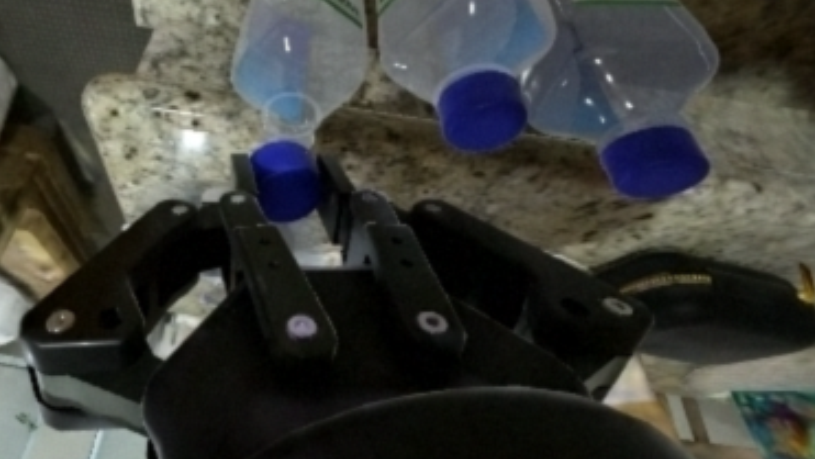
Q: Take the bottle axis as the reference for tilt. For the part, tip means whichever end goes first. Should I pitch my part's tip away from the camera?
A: No.
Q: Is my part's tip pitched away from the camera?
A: Yes.
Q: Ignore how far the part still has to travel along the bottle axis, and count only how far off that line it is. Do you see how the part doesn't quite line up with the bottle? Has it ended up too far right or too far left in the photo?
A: It's ended up too far left.
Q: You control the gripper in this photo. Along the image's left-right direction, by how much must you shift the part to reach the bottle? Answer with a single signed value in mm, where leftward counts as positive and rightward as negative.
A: -2 mm
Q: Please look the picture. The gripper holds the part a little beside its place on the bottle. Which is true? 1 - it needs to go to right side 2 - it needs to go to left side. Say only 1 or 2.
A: 1
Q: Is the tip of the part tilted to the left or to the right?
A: The tip is tilted to the left.
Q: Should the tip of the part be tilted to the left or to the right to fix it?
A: The tip should be tilted to the right.
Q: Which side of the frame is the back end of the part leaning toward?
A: Right
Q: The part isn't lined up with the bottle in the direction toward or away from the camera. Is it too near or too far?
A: Too near
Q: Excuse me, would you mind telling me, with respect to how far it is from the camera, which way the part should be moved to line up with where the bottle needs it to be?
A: Farther from the camera
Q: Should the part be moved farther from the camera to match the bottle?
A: Yes
